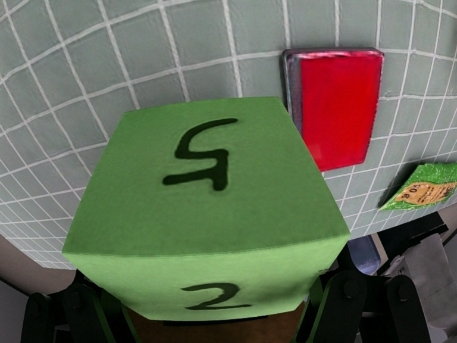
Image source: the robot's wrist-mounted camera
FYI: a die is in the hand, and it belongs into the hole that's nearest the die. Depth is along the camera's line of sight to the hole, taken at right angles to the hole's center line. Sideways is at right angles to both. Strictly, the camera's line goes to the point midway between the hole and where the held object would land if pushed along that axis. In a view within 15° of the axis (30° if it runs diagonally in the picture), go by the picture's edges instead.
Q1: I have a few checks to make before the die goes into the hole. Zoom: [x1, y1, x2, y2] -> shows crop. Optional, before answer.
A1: [70, 63, 350, 343]
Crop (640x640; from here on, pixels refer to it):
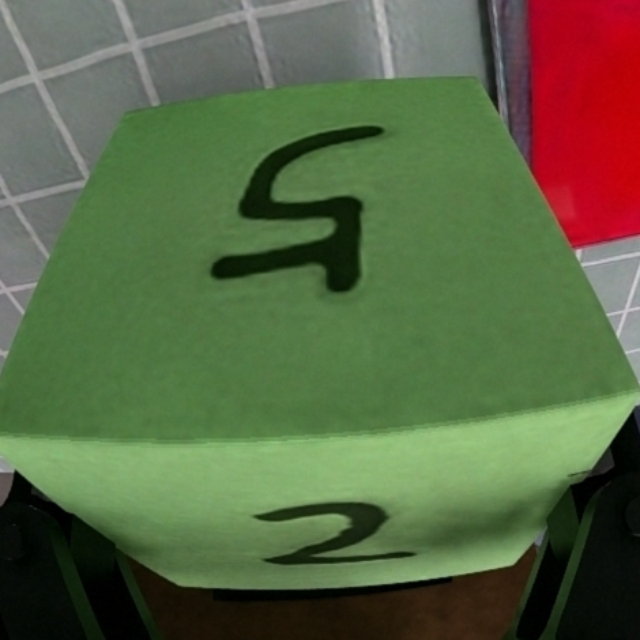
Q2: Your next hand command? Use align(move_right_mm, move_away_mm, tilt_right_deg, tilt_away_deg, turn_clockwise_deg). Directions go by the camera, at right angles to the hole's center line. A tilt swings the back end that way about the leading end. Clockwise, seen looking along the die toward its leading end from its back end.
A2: align(-9.8, 10.9, -5, 1, -1)
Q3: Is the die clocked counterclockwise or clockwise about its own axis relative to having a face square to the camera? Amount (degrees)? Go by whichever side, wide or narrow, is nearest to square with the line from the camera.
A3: 8° clockwise
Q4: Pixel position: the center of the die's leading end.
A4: x=337, y=440
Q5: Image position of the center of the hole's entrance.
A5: x=322, y=488
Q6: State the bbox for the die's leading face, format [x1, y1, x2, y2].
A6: [178, 313, 514, 586]
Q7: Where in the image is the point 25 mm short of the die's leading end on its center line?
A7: x=325, y=384
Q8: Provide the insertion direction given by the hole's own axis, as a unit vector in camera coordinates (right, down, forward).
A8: [0.14, 0.70, 0.69]
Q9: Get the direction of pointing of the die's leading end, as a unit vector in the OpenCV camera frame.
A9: [0.05, 0.73, 0.68]
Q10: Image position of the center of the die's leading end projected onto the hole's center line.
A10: x=282, y=424
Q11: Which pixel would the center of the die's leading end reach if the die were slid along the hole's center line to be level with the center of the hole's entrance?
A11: x=365, y=501
